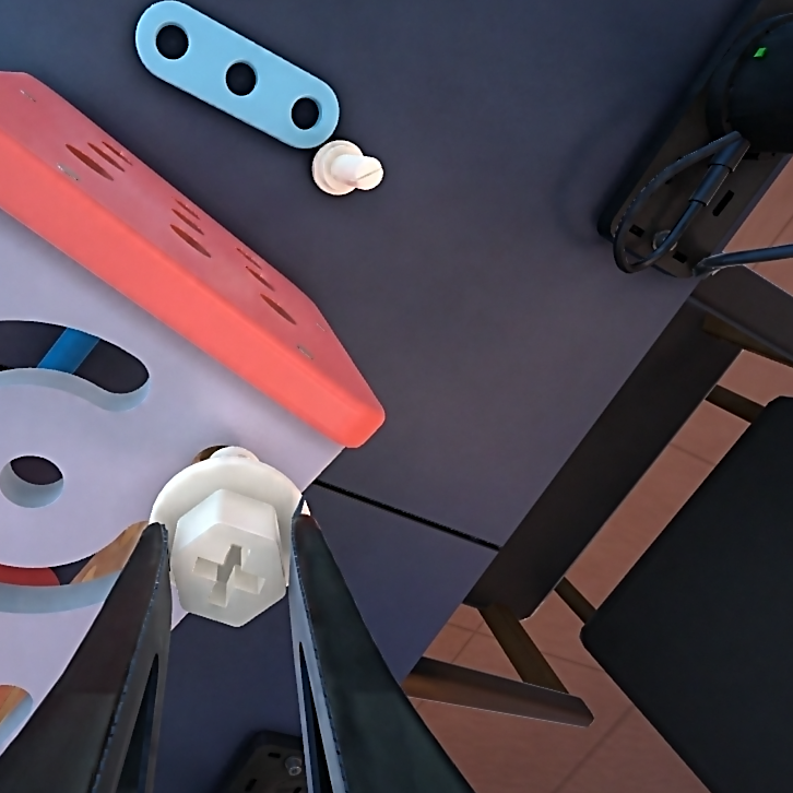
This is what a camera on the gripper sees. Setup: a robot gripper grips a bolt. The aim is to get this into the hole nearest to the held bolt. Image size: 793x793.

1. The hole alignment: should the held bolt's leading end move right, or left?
Left
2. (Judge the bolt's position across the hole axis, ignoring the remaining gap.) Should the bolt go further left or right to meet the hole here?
left
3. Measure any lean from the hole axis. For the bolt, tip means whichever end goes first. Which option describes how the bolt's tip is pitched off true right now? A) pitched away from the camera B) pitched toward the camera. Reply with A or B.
A
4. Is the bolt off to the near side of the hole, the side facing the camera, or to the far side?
near
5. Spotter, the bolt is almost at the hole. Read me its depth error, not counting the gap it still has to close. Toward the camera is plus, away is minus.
+3.6 mm
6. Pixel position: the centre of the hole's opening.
(219, 471)
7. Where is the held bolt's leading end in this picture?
(232, 467)
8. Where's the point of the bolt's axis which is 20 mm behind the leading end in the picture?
(229, 515)
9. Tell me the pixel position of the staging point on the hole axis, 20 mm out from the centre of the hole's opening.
(225, 525)
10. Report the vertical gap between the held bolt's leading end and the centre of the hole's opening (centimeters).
0.44
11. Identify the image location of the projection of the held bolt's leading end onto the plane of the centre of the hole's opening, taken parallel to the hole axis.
(230, 457)
